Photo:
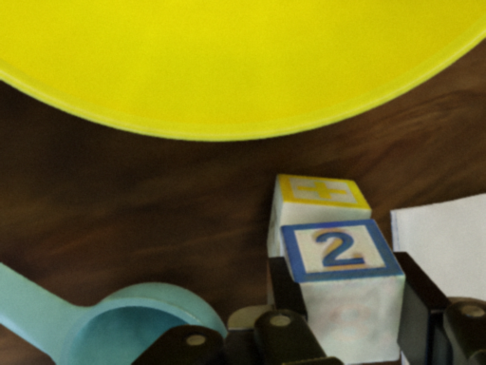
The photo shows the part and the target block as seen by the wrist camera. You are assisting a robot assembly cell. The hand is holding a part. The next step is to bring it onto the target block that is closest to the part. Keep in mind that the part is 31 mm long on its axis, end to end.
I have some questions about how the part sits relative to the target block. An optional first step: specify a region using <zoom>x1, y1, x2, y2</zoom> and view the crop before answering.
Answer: <zoom>230, 140, 440, 350</zoom>
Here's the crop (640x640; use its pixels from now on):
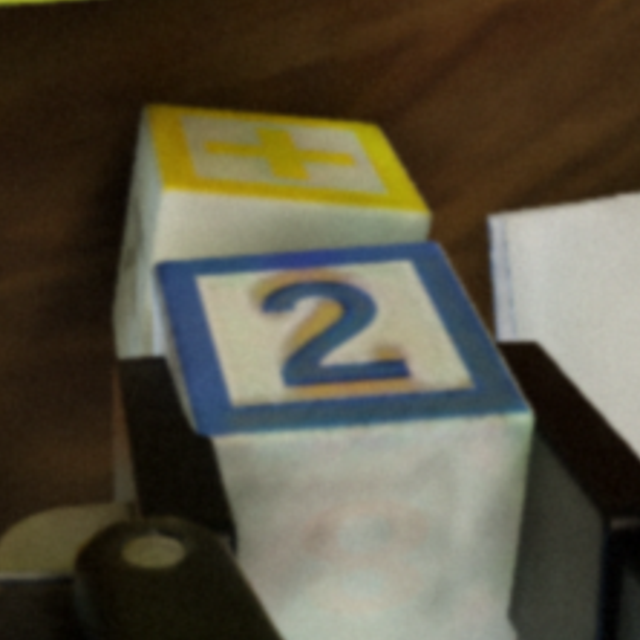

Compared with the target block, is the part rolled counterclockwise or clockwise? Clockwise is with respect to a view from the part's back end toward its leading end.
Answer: Counterclockwise

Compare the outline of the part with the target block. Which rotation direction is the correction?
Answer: Clockwise

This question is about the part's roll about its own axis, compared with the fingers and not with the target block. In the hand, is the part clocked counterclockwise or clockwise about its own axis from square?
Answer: Counterclockwise

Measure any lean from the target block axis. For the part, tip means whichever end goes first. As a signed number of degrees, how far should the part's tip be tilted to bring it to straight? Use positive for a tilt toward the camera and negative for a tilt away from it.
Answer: -6°

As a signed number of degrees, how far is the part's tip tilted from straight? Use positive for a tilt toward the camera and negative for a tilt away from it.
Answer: +6°

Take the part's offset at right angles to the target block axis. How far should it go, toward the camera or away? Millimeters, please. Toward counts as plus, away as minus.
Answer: +2.3 mm

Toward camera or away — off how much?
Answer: 2.3 mm away from the camera.

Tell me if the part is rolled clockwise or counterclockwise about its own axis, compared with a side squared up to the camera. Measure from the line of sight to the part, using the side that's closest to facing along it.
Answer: Clockwise

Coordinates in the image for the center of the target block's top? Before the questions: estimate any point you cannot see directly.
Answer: x=276, y=325

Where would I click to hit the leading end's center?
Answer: x=294, y=369

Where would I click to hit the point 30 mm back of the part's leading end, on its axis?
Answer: x=357, y=560

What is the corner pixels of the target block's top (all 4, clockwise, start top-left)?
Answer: x=158, y=186, x=435, y=211, x=386, y=454, x=124, y=433

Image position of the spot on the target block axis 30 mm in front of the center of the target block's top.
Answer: x=325, y=475

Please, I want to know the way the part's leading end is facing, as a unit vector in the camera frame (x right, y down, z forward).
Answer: [-0.05, -0.44, 0.90]

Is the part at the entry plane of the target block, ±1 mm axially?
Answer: No

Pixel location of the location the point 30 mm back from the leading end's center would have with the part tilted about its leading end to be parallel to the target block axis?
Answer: x=349, y=533

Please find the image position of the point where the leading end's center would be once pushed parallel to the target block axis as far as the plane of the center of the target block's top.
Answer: x=285, y=341
